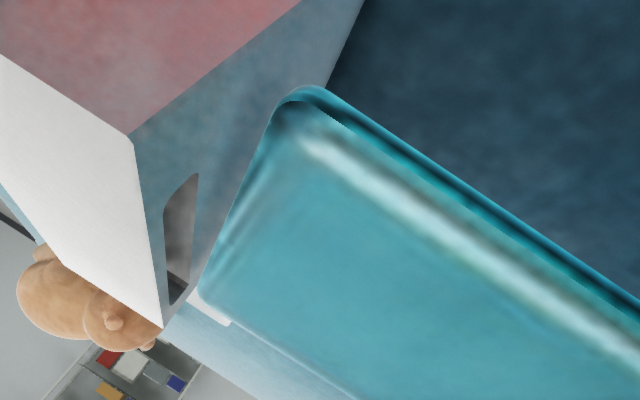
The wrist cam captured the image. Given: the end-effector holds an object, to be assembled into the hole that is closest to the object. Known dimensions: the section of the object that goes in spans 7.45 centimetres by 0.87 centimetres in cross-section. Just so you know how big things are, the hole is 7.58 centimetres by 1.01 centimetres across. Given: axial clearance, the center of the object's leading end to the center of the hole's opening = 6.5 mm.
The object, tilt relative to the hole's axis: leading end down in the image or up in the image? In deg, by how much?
1° down

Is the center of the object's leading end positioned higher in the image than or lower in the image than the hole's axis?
Higher

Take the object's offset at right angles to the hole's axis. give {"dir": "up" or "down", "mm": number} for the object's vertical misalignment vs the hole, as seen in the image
{"dir": "up", "mm": 15}

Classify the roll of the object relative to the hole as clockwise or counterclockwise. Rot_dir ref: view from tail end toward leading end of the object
Clockwise

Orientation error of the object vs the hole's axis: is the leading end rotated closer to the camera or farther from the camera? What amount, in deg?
1° closer

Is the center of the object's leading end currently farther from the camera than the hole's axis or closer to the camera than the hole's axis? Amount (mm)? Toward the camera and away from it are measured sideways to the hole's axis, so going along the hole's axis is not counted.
19 mm closer

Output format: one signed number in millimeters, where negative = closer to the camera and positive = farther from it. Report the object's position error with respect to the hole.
-19

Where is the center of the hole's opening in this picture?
[180, 259]

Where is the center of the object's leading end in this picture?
[227, 214]

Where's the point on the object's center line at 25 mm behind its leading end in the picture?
[321, 273]

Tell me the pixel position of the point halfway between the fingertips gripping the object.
[527, 393]

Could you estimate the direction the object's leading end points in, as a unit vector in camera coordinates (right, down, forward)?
[-0.84, -0.54, -0.02]

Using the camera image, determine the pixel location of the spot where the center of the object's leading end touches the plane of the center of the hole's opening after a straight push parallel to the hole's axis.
[203, 198]
